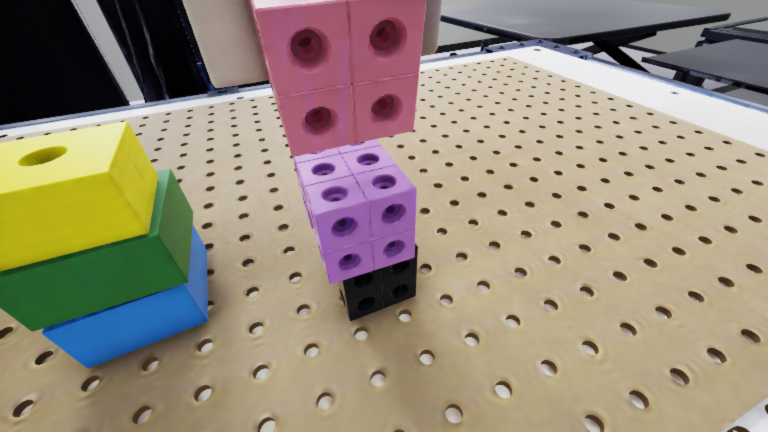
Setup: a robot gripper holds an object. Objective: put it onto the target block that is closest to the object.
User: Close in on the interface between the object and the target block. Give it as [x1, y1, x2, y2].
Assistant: [130, 0, 510, 380]
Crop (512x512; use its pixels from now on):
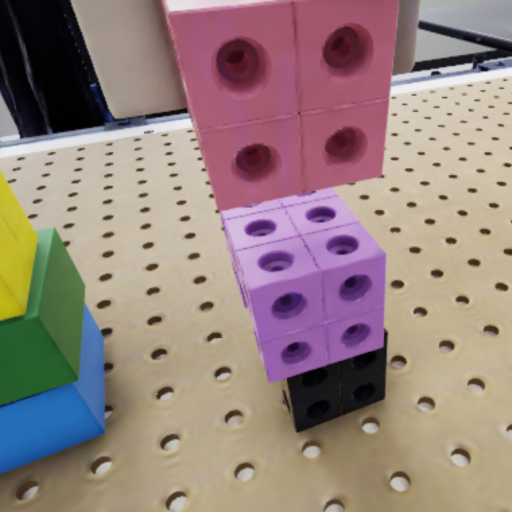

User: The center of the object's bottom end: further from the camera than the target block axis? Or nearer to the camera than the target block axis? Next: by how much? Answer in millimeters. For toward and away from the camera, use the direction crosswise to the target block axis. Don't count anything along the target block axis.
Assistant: 2.8 mm nearer

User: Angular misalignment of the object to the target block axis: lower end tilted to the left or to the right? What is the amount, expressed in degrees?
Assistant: 1° left

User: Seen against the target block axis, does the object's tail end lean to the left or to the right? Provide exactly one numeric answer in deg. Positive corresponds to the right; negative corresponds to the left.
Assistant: 1

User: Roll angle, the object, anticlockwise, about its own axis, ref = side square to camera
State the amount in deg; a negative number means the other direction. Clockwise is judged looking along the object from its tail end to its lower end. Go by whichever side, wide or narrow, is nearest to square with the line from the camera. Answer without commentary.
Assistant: 11

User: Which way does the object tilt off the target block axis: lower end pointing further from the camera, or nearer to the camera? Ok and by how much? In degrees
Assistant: 10° further

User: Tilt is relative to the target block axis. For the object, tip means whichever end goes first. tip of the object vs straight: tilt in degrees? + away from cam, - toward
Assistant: +10°

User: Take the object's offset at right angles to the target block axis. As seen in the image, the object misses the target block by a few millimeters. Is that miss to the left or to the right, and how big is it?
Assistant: To the left, 2.2 mm

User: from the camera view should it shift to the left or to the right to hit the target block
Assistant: to the right

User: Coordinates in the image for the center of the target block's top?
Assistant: (291, 220)

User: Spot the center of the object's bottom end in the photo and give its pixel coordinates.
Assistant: (271, 131)

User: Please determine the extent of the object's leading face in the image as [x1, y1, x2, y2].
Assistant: [182, 75, 382, 213]

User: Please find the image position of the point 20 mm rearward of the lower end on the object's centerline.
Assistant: (263, 54)

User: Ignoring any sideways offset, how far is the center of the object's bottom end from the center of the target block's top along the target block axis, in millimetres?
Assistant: 30.5 mm

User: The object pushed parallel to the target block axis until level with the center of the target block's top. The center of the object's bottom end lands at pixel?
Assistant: (284, 225)
